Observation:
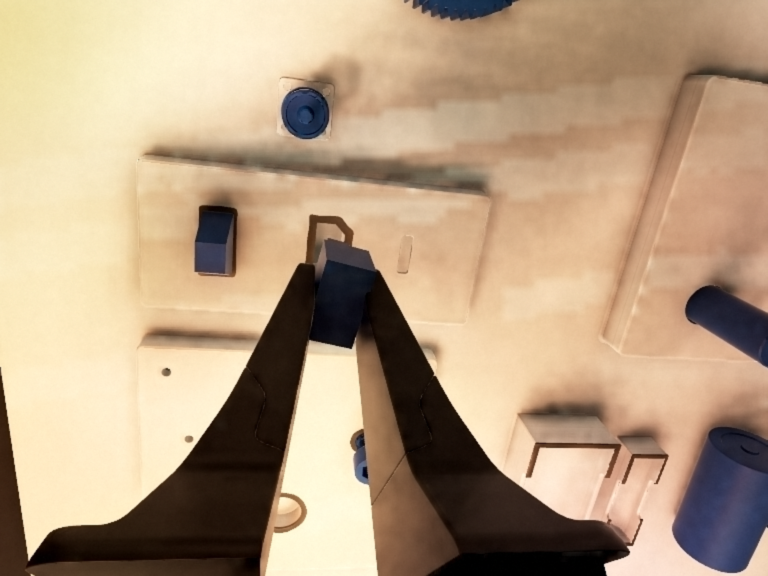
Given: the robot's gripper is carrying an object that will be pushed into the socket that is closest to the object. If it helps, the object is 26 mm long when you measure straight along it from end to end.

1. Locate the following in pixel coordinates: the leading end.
(333, 268)
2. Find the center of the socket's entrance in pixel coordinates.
(329, 249)
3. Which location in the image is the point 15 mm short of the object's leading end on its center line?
(336, 288)
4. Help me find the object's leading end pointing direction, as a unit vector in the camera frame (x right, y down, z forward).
[-0.14, -0.37, 0.92]
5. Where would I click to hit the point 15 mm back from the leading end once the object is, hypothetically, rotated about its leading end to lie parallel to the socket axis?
(336, 288)
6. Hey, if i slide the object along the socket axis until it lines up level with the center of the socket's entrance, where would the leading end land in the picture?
(327, 234)
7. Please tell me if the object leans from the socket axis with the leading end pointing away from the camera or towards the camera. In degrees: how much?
0°
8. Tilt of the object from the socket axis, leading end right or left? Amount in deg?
0°
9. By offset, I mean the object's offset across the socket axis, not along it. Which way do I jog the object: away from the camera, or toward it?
away
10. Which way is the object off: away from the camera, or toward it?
toward
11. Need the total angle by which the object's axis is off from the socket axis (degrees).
0
